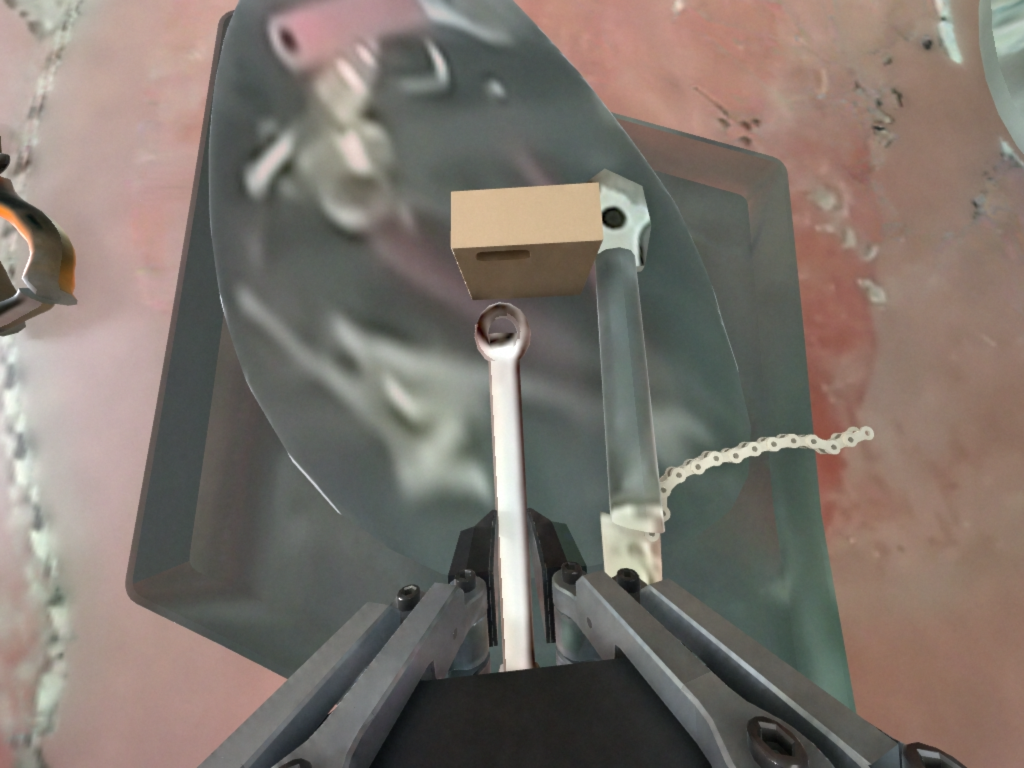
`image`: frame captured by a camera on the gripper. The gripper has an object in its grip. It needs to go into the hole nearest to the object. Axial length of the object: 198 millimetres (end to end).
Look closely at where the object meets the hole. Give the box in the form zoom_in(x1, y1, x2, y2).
zoom_in(350, 220, 650, 520)
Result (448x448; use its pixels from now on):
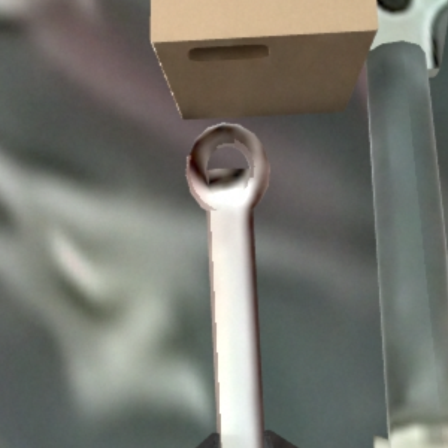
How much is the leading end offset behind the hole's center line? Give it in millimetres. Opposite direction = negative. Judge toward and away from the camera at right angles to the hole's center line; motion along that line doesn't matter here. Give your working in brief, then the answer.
Leading end at x=224, y=122, hole at x=228, y=53
Gap along the axis ≈ 25.9 mm
Pushed straight in, it lands at x=222, y=46
Its miss has a component of 6.6 px toward the viewer
Scale that way ≈ 1.82 px/mm
Offset = 6.6 / 1.82 = 3.6 mm
Answer: -3.6
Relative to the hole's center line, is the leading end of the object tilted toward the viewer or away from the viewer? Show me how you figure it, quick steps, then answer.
If it were straight, the object would be seen about 65° from end-on
It's seen about 74° from end-on
Its tail end leans 74 - 65 = 9° away from the viewer, so its leading end points toward the viewer
Answer: toward
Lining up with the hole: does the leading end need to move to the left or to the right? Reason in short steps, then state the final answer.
Leading end at x=224, y=122, hole at x=228, y=53
Gap along the axis ≈ 25.9 mm
Pushed straight in, it lands at x=222, y=46
Its miss has a component of 5.6 px to the left
Scale that way ≈ 3.07 px/mm
Offset = 5.6 / 3.07 = 1.8 mm
Answer: right
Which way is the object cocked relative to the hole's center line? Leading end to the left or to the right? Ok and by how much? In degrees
left, 1 degree
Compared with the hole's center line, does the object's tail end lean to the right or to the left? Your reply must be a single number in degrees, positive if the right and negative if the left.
1
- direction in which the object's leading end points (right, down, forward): [-0.05, -1.00, 0.01]
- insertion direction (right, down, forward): [-0.03, -0.99, 0.16]
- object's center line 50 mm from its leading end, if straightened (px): x=228, y=282
